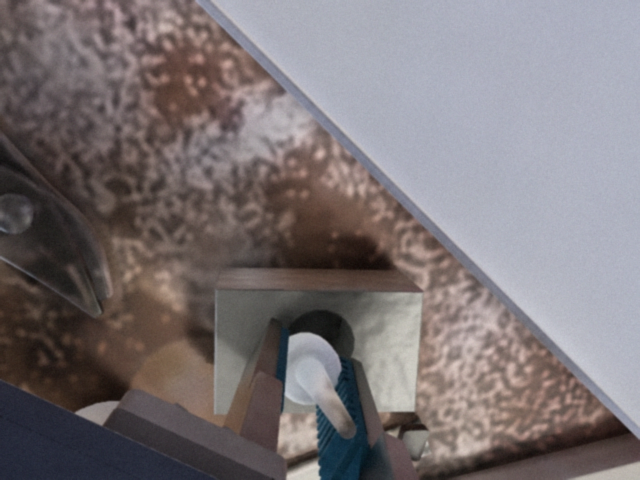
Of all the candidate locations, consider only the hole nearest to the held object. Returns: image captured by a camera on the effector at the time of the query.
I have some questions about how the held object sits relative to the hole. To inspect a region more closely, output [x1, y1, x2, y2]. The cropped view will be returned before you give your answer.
[170, 200, 450, 480]
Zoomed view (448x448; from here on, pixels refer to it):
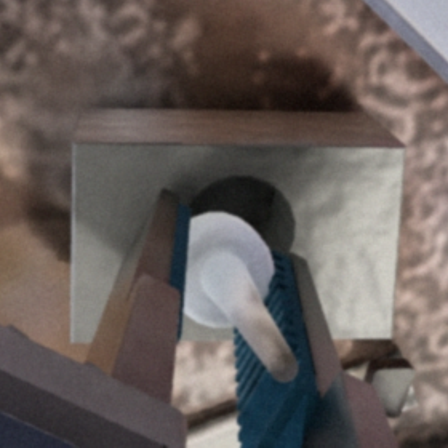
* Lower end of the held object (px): [214, 261]
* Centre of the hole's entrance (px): [239, 230]
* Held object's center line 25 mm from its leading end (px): [231, 287]
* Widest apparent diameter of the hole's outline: 114 px
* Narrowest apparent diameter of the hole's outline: 107 px
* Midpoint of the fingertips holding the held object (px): [214, 262]
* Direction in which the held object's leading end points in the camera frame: [-0.14, 0.06, 0.99]
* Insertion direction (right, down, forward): [-0.11, -0.16, 0.98]
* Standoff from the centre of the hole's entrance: 2.3 mm
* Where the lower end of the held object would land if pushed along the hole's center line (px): [213, 257]
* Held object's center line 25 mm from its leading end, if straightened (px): [225, 320]
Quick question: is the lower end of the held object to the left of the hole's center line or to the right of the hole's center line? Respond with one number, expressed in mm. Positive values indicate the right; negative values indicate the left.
-6.2
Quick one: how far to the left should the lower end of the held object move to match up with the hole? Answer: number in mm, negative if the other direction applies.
-6.2
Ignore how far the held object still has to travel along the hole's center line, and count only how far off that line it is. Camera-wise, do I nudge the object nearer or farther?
nearer
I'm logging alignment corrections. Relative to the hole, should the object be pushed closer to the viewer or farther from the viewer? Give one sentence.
It should be pushed closer to the viewer.
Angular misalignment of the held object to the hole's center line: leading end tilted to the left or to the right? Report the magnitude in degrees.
5° left
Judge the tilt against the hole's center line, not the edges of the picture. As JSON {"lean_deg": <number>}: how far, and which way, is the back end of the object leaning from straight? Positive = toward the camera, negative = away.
{"lean_deg": 12}
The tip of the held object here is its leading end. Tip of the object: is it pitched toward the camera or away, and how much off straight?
Away, 12°
